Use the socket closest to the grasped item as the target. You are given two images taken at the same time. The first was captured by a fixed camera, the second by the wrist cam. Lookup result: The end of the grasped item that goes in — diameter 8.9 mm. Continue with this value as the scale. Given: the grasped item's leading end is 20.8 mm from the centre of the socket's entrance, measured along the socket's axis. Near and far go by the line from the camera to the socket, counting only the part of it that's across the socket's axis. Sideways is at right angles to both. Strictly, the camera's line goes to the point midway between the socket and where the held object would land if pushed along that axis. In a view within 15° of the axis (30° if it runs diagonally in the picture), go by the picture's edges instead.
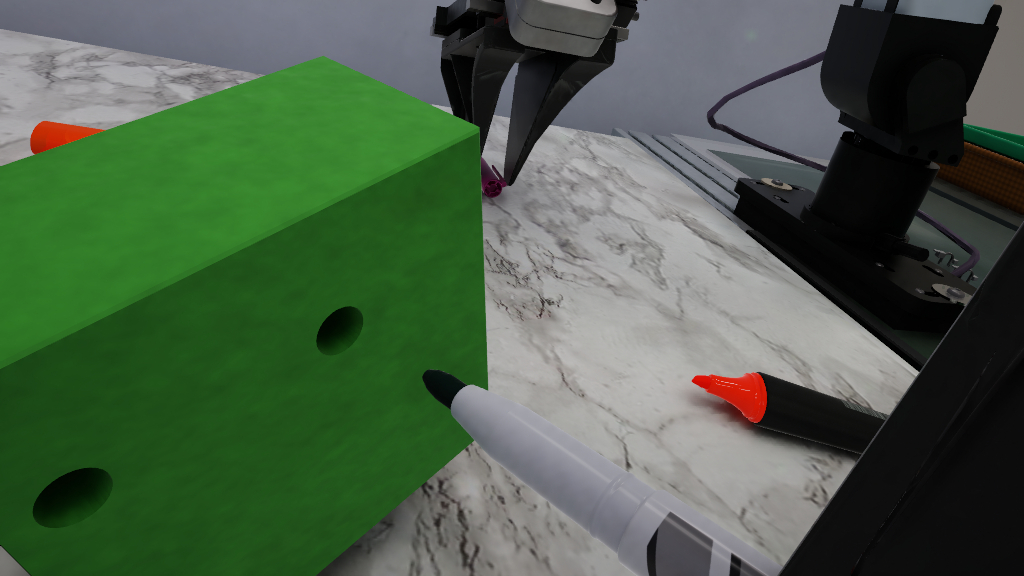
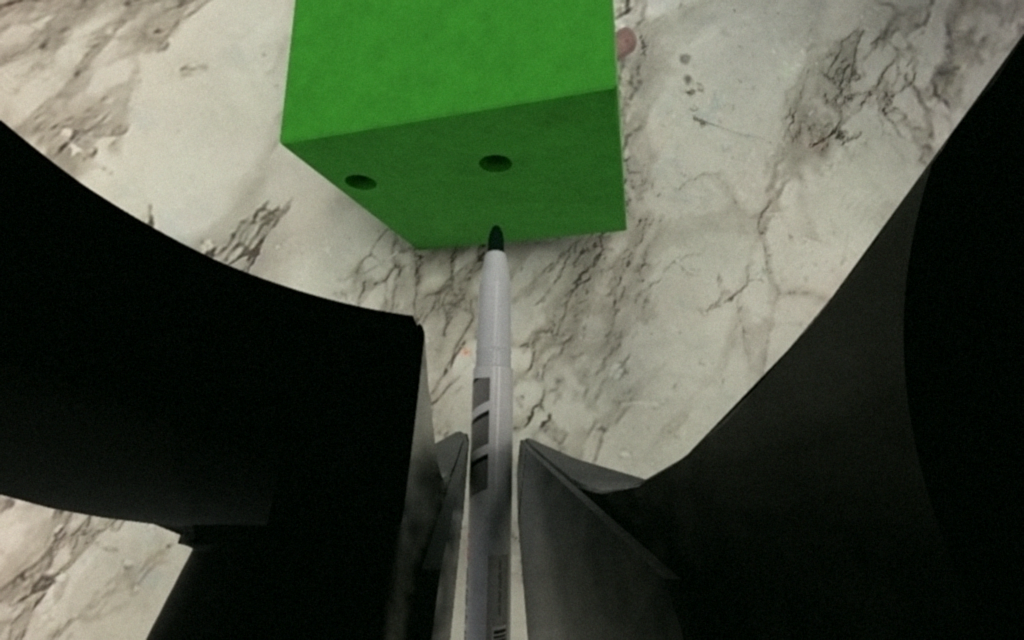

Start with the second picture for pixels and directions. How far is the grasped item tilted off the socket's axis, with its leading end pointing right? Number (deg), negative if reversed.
0.8

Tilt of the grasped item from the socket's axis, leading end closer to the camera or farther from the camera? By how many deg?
farther, 3.7°

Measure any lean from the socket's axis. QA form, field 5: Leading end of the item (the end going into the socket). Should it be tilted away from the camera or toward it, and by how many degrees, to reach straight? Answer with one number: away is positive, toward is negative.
-3.7°

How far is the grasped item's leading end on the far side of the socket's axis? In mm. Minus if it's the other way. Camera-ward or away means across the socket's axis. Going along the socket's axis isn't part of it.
-4

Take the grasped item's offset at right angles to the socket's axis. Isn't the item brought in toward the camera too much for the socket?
Yes
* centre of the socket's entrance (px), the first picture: [340, 331]
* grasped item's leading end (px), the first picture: [424, 373]
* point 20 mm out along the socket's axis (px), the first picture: [415, 391]
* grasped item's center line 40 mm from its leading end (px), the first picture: [639, 524]
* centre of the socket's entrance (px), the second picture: [495, 163]
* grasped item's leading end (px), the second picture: [496, 225]
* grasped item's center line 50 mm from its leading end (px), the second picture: [492, 407]
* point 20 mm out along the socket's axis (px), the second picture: [495, 227]
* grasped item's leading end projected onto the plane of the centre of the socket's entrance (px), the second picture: [496, 156]
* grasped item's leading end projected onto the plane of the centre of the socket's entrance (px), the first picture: [343, 311]
